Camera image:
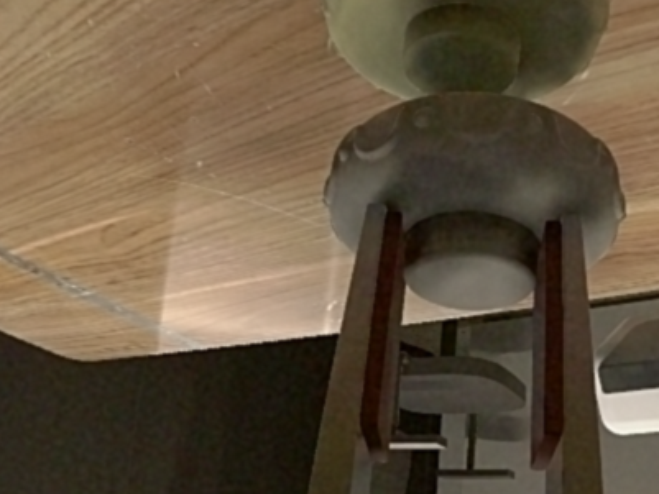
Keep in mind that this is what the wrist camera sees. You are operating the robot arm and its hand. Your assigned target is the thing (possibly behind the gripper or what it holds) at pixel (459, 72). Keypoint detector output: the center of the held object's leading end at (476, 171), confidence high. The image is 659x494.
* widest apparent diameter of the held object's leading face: 262 px
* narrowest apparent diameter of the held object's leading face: 150 px
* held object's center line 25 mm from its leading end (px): (470, 277)
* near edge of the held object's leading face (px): (484, 86)
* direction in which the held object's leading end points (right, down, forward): [0.04, -0.88, 0.48]
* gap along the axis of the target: 2.26 cm
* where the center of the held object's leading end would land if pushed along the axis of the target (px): (481, 86)
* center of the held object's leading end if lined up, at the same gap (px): (451, 158)

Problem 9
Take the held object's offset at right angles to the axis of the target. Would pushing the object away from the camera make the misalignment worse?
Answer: Yes

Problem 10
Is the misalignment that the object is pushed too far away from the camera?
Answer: Yes

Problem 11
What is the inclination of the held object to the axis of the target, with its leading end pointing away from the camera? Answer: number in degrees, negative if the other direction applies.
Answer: 4

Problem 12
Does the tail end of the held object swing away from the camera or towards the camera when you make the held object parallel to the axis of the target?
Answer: away
